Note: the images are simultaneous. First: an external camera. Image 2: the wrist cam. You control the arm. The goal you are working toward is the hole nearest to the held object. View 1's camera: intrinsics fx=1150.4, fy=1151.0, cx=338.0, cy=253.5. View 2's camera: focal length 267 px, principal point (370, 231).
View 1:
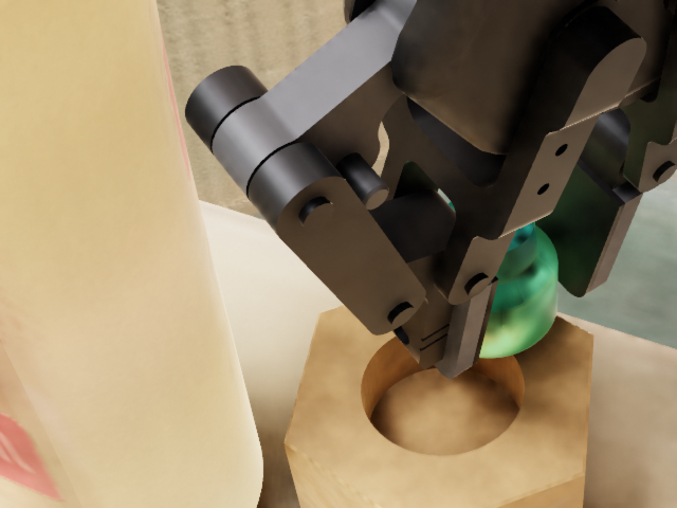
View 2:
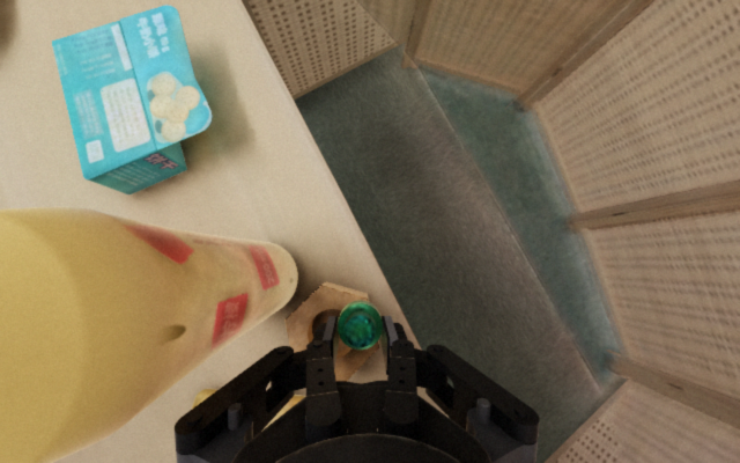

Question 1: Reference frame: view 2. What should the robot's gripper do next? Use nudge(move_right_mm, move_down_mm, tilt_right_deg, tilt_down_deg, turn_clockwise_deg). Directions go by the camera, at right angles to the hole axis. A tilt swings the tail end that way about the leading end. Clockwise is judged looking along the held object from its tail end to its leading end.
nudge(-21.2, 9.5, -1, 0, 0)
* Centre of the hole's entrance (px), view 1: (441, 386)
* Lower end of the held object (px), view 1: (488, 306)
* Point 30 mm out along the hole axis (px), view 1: (434, 298)
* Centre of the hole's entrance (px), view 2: (331, 333)
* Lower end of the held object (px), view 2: (360, 321)
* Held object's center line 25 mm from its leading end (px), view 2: (360, 330)
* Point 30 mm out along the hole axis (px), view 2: (326, 346)
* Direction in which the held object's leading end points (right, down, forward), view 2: [-0.03, 0.11, 0.99]
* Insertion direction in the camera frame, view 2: [-0.02, 0.11, 0.99]
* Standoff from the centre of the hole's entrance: 0.28 cm
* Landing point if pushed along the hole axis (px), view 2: (360, 320)
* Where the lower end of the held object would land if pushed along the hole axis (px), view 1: (488, 314)

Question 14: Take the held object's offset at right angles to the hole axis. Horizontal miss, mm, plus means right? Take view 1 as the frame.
11.4 mm

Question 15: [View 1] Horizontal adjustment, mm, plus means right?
-11.4 mm
